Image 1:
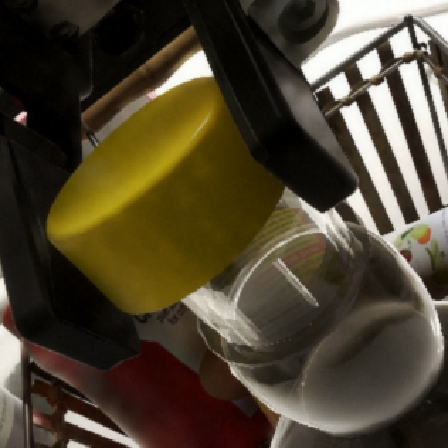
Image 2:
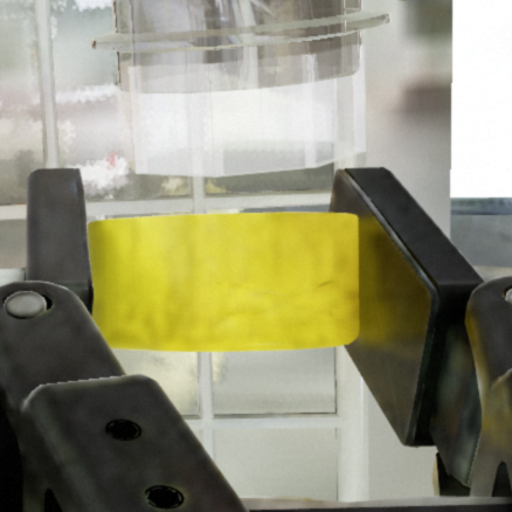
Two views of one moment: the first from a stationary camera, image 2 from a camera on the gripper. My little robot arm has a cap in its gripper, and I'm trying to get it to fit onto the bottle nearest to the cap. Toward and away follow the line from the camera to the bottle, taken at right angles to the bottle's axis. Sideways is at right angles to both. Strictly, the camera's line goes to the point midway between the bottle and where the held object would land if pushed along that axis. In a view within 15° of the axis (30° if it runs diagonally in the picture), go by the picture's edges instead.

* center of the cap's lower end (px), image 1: (200, 225)
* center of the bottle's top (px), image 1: (232, 223)
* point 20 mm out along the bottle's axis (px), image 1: (160, 147)
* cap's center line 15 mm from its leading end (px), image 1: (135, 156)
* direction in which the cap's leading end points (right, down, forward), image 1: [0.61, 0.72, 0.33]
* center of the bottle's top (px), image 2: (240, 157)
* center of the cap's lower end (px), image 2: (219, 219)
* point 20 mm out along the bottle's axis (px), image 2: (246, 314)
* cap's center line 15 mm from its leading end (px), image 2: (222, 334)
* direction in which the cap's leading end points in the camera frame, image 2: [-0.02, -1.00, -0.01]
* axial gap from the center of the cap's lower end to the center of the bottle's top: 8.9 mm
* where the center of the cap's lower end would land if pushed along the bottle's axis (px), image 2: (217, 150)
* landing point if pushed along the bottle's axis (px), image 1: (232, 257)
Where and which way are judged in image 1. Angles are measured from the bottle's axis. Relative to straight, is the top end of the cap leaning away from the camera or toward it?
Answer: It leans 14 degrees away from the camera.
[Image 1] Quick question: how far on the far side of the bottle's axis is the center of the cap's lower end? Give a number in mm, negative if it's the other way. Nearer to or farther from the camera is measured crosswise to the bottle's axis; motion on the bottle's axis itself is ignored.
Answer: -6.3
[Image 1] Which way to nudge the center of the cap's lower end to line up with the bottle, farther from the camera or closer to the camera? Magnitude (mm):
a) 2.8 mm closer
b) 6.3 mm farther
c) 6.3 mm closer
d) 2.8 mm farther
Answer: b
